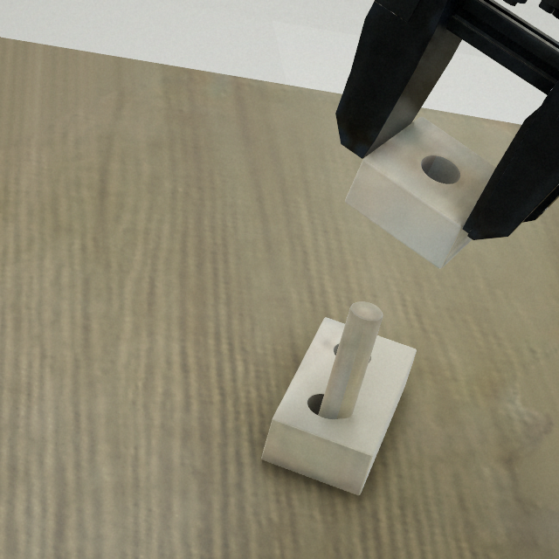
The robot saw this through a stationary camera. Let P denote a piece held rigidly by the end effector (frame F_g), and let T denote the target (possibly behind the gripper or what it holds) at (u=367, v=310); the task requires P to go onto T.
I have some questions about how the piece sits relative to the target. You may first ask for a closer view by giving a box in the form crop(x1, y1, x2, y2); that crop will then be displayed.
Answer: crop(249, 90, 559, 400)
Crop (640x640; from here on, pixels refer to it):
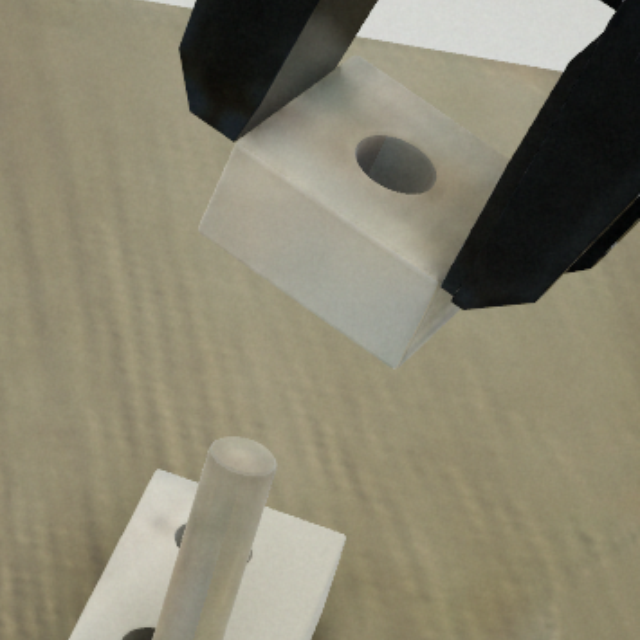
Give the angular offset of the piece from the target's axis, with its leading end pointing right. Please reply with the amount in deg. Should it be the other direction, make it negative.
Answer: -7
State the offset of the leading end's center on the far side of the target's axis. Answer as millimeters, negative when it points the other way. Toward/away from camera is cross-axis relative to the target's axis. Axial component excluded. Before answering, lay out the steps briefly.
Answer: Leading end at (352, 252), target at (244, 454)
Gap along the axis ≈ 36.1 mm
Pushed straight on, it lands at (277, 490)
Its miss has a component of 24.6 px toward the camera
Scale that way ≈ 3.99 px/mm
Offset = 24.6 / 3.99 = 6.2 mm
=> -6.2
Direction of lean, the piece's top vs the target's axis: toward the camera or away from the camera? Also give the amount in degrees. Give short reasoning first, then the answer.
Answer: If it were straight, the piece would be seen about 63° from end-on
It's seen about 53° from end-on
Its top leans 63 - 53 = 10° toward the camera, so its leading end points away from the camera
=> toward, 10°
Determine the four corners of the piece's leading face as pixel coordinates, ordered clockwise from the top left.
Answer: (193, 232), (312, 139), (505, 271), (394, 373)
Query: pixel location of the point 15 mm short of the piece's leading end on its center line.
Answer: (395, 163)
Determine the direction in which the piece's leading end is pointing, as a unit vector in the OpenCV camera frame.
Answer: [-0.30, 0.69, 0.66]
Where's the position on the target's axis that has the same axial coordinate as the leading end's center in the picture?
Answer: (316, 217)
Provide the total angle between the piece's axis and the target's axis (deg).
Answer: 12°
